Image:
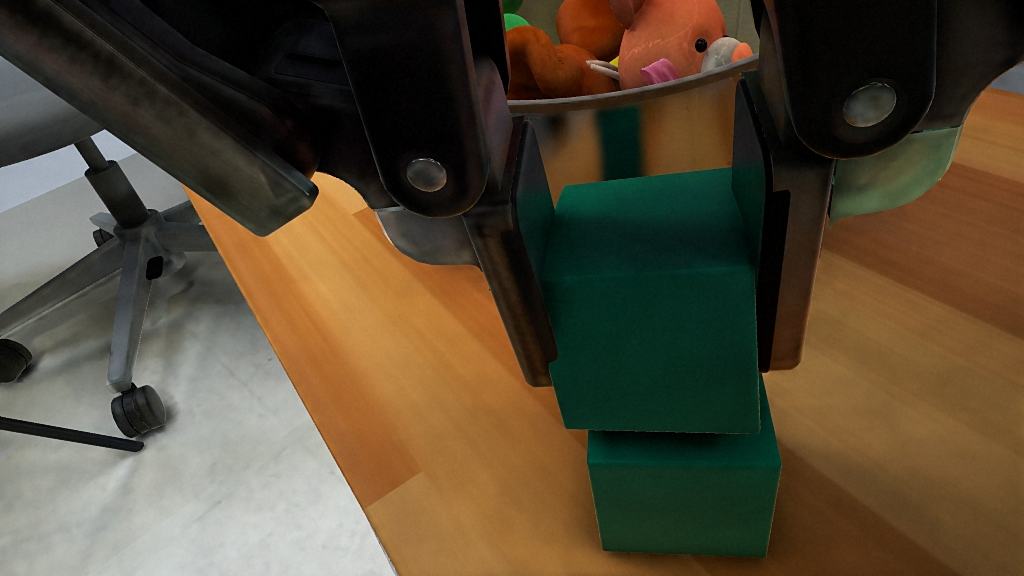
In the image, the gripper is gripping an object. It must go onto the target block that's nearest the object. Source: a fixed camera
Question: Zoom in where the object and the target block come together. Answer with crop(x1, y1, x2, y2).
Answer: crop(480, 170, 860, 550)
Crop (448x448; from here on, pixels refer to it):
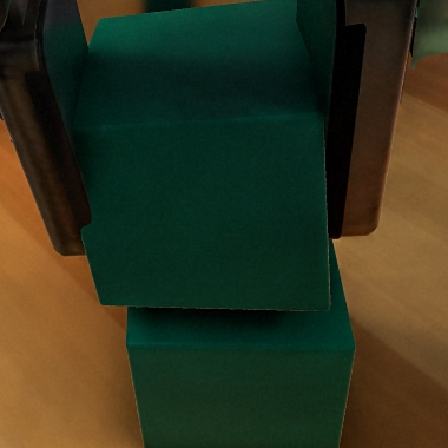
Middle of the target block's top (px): (230, 260)
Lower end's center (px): (215, 234)
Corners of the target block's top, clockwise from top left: (133, 191), (323, 186), (357, 350), (124, 345)
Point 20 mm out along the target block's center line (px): (229, 158)
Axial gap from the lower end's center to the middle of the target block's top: 3.9 mm
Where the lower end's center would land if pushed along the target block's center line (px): (216, 251)

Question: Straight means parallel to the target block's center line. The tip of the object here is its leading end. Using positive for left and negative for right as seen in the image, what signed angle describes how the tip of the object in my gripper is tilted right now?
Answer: -5°

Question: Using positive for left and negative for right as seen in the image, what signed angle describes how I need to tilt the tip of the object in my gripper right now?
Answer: 5°

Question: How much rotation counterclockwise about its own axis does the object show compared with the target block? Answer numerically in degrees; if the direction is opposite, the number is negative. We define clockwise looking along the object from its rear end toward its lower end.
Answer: -5

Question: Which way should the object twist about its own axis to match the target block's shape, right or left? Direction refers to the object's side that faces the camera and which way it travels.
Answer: Right

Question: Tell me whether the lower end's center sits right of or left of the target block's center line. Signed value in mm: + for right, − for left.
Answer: -2.0

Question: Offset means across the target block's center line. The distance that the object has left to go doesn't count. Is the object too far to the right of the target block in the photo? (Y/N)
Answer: N

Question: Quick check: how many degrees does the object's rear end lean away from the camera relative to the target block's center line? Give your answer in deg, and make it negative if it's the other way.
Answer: 6

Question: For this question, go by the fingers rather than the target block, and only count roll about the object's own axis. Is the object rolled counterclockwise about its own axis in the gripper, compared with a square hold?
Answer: No

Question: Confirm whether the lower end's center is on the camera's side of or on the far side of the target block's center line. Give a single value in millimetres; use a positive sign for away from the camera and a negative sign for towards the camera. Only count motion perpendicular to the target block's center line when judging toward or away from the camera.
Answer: 1.6

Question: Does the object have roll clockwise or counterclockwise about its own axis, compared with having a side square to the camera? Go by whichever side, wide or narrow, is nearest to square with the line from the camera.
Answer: Clockwise
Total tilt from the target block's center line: 8°
